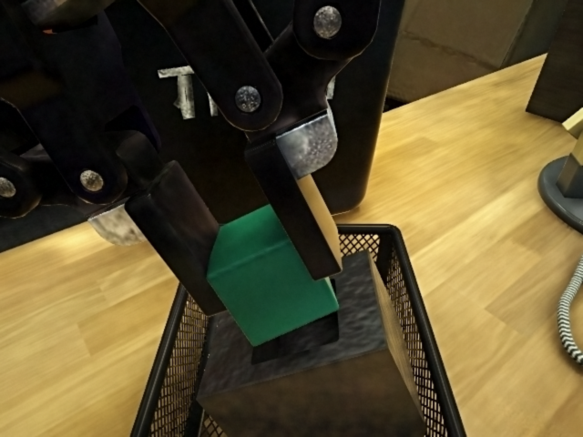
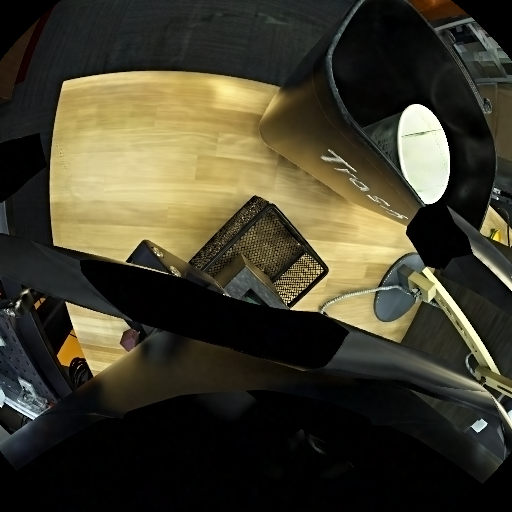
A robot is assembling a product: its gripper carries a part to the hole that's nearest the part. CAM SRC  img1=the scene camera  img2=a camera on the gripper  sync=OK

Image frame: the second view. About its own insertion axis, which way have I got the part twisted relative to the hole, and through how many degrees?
Counterclockwise, through 10 degrees.

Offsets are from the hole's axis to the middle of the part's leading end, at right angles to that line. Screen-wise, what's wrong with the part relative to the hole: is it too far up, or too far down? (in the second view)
It's too far down on the screen.

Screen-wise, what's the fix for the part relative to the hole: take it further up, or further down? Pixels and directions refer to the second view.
Take it further up on the screen.

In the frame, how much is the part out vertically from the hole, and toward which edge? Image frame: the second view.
3.9 mm, toward the bottom edge
